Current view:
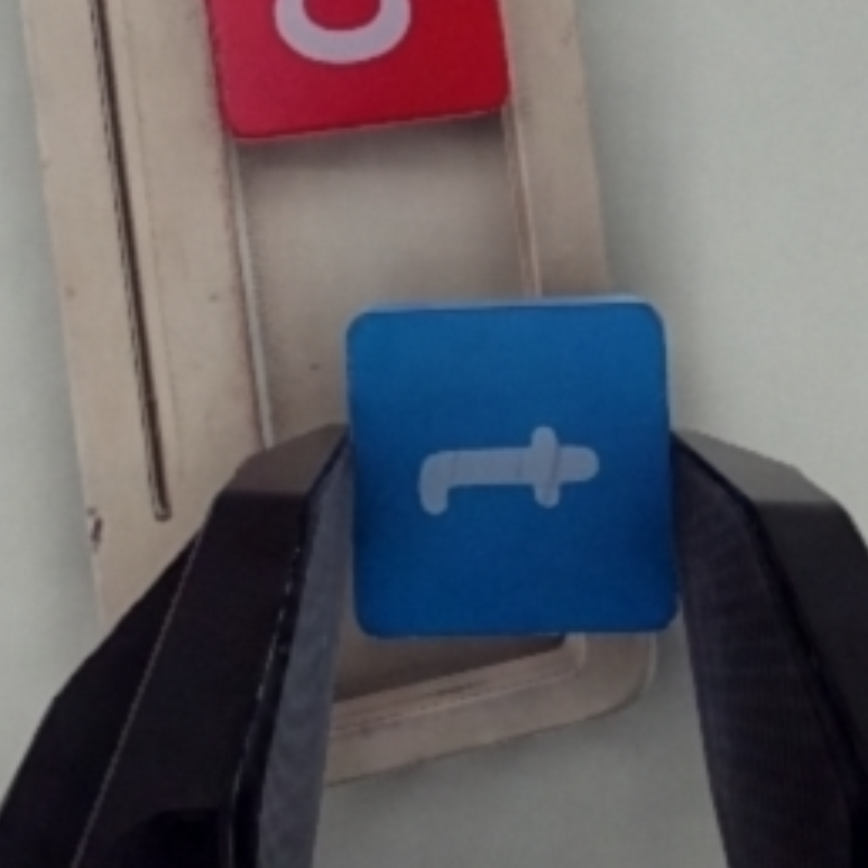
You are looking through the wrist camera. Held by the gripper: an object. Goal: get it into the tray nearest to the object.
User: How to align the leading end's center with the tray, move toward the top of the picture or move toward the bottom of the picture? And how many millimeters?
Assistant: up, 2.7 mm

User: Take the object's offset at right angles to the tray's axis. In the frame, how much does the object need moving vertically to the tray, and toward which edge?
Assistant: 2.7 mm, toward the top edge

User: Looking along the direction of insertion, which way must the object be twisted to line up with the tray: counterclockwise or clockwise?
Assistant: counterclockwise

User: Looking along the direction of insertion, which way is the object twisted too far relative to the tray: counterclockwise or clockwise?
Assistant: clockwise

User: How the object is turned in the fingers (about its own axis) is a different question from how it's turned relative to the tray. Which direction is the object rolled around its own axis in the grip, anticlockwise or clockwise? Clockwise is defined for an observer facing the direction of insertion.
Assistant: anticlockwise

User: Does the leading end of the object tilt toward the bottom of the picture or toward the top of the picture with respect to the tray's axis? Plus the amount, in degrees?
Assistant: down, 2 degrees

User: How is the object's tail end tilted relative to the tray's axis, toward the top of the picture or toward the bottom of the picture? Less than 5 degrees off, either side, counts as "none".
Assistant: none

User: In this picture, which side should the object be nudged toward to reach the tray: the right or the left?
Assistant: It should be nudged toward the left.

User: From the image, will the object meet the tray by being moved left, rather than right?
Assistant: Yes
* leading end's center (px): (507, 447)
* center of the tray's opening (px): (410, 409)
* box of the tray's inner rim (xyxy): [223, 99, 585, 738]
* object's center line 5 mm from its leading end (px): (508, 459)
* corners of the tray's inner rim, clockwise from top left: (223, 133), (513, 99), (585, 669), (300, 738)
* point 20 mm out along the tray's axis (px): (446, 458)
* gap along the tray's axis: 7.8 mm
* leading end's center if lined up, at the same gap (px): (422, 426)
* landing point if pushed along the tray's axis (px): (488, 429)
